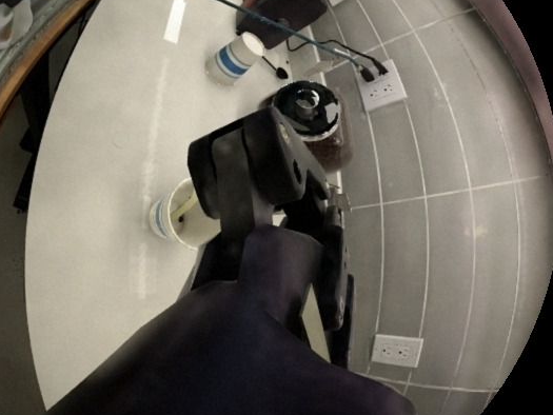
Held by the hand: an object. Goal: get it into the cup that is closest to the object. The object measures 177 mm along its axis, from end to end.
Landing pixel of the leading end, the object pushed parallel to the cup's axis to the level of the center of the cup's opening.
(201, 212)
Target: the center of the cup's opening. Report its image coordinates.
(202, 213)
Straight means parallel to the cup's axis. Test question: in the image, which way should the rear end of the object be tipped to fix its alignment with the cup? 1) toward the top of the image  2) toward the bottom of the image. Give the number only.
1
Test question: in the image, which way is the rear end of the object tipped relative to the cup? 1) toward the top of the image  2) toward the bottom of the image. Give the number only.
2
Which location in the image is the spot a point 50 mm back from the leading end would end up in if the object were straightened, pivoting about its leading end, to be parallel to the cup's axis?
(227, 208)
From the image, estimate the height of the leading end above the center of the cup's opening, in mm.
1.2 mm
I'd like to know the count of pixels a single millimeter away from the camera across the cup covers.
0.7
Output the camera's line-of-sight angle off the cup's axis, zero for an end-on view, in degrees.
31 degrees
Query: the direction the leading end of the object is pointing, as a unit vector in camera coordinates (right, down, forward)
[-0.56, 0.10, 0.82]
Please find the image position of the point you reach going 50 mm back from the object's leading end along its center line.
(227, 210)
